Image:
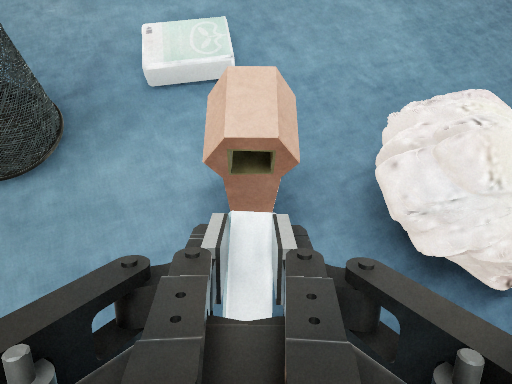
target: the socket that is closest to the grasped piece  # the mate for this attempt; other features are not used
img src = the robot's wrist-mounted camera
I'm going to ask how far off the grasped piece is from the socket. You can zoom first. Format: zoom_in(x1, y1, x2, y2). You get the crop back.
zoom_in(110, 120, 360, 370)
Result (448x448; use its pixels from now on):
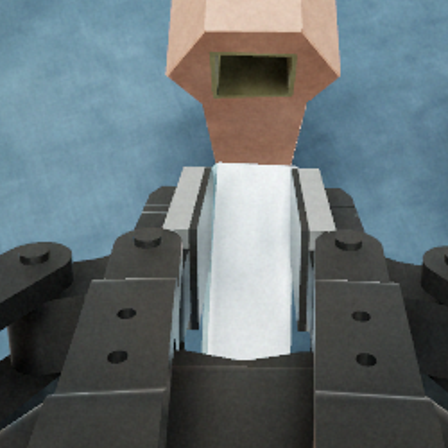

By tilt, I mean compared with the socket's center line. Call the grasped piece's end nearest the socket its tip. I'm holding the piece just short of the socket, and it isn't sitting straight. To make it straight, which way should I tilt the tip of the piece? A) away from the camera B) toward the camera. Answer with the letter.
A

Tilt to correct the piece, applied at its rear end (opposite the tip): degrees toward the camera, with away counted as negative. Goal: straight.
11°

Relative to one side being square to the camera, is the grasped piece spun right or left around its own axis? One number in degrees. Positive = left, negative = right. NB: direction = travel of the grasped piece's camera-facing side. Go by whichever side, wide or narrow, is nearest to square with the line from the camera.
-10

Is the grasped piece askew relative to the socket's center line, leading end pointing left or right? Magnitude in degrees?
0 degrees

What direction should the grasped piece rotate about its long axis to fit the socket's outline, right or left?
Left

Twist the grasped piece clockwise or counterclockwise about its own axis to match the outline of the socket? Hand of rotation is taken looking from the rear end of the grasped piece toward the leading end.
Counterclockwise

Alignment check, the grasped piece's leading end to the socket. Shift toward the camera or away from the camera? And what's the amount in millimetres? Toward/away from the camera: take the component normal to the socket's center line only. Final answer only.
0 mm

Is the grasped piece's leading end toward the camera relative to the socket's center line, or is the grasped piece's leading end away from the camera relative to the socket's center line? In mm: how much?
0 mm

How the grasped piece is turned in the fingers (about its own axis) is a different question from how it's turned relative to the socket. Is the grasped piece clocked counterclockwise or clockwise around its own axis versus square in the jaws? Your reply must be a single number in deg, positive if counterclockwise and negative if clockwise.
-11

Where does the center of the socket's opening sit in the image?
x=253, y=76

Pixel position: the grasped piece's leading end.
x=251, y=168

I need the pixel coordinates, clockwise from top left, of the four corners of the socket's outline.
x=213, y=54, x=292, y=55, x=288, y=96, x=217, y=96

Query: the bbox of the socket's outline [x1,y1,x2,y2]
[213, 54, 292, 96]

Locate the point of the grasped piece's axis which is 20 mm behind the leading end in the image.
x=250, y=247

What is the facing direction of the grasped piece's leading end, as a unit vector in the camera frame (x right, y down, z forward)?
[0.00, -0.95, 0.31]

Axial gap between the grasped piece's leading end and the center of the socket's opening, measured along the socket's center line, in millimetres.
28 mm

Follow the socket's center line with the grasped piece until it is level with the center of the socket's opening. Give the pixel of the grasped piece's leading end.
x=251, y=76

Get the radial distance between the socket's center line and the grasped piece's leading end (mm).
0 mm
